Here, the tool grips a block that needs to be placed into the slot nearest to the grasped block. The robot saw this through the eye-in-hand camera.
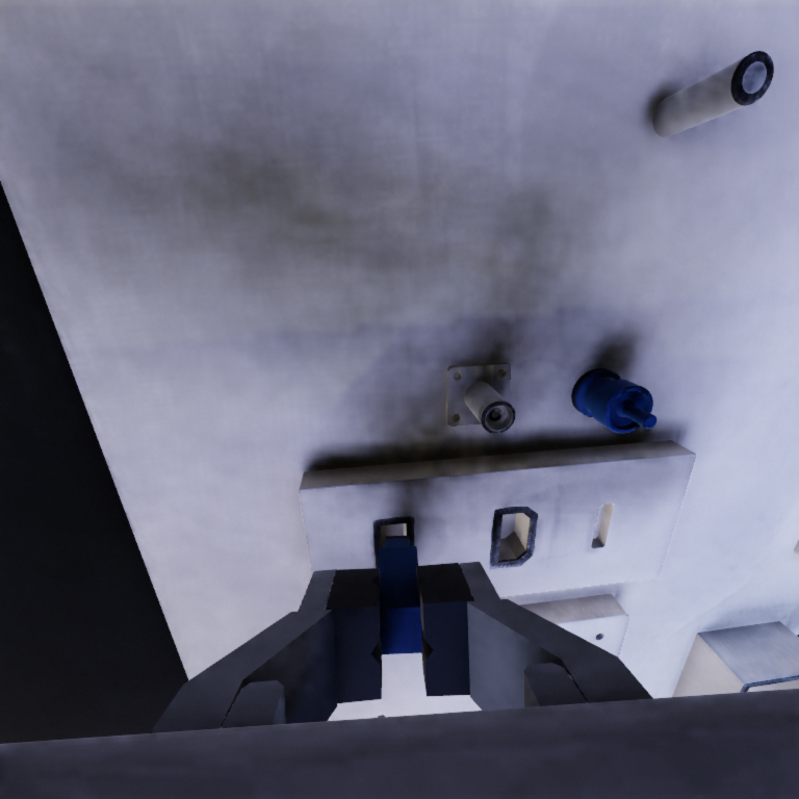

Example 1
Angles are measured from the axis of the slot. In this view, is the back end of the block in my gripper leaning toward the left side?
Yes

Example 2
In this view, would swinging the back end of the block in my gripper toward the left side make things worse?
Yes

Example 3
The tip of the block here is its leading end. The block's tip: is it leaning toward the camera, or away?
away

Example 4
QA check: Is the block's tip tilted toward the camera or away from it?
The tip is tilted 20° away from the camera.

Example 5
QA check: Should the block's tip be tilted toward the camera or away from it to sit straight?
The tip should be tilted 20° toward the camera.
